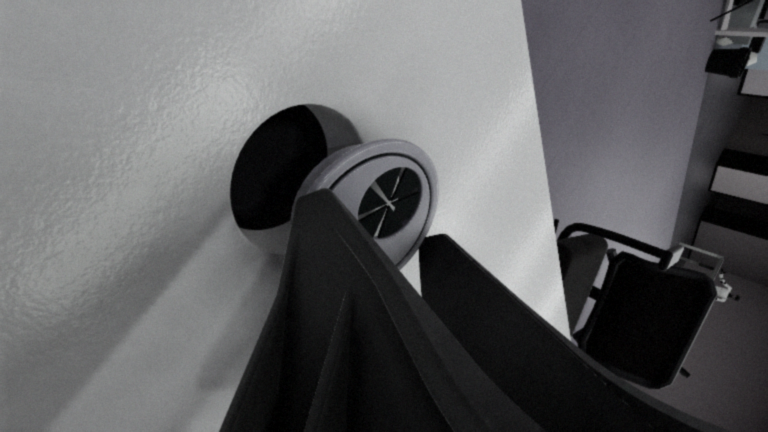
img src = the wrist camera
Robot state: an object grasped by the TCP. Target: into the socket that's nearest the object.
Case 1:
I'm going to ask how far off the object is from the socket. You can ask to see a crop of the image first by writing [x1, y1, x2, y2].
[110, 50, 470, 410]
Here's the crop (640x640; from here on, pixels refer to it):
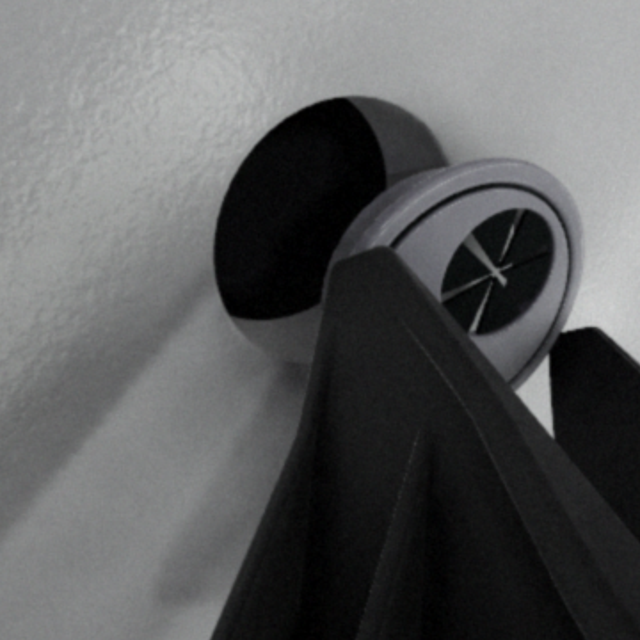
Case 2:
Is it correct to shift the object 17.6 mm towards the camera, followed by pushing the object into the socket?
No. Swing the object's back end 8° up in the image, pivoting on its leading end. Then make that move, and guide it straight in.
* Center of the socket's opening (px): [350, 238]
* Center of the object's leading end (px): [427, 278]
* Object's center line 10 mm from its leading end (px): [456, 301]
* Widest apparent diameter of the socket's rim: 281 px
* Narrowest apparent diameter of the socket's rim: 227 px
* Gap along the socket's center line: 5.4 mm
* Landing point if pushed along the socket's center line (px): [411, 269]
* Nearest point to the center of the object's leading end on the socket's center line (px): [367, 247]
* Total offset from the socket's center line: 17.6 mm
